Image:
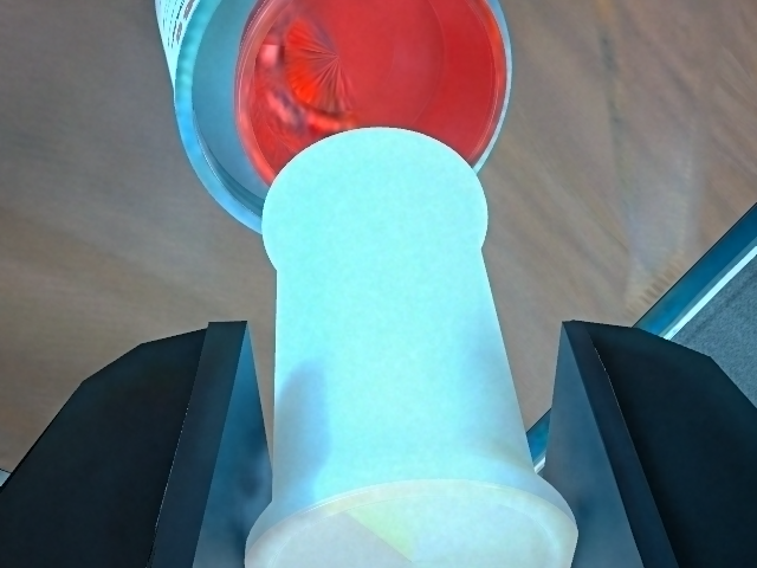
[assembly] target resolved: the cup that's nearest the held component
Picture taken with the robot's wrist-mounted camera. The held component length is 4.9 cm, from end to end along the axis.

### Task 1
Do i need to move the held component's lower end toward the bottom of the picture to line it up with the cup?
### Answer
No
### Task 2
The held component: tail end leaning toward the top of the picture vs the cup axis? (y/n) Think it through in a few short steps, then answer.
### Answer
Leading end at [374, 221]
30 mm back along its center line: [394, 402]
If it were straight, that would be at [458, 354]
The difference has a component of 43.7 px toward the bottom of the picture
At about 7.66 px/mm, that's 43.7 / 7.66 = 5.7 mm
Its tail end leans asin(5.7 / 30) = 11° that way, so its leading end points toward the top of the picture
Answer: No
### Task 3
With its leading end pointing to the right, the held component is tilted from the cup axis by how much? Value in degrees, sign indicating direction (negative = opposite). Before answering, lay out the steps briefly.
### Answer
Leading end at [374, 221]
30 mm back along its center line: [394, 402]
If it were straight, that would be at [458, 354]
The difference has a component of 59.0 px to the left
At about 9.41 px/mm, that's 59.0 / 9.41 = 6.3 mm
Its tail end leans asin(6.3 / 30) = 12° that way, so its leading end points to the right
Answer: 12
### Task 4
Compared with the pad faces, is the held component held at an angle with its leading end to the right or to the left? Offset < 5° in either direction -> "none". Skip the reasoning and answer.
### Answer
none
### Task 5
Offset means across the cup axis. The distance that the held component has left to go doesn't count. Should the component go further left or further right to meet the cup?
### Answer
right
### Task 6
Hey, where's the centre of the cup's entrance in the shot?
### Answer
[377, 100]
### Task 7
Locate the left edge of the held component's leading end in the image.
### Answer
[262, 221]
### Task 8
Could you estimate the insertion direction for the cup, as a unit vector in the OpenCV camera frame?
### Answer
[-0.28, -0.51, 0.81]
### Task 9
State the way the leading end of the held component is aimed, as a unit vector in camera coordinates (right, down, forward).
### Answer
[-0.07, -0.68, 0.73]
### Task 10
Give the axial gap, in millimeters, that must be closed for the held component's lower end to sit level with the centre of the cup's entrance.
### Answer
34.2 mm
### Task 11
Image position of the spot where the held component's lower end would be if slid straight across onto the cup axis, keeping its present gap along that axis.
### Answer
[451, 184]
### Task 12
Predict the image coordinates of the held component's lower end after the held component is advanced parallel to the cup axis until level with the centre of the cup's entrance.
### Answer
[317, 129]
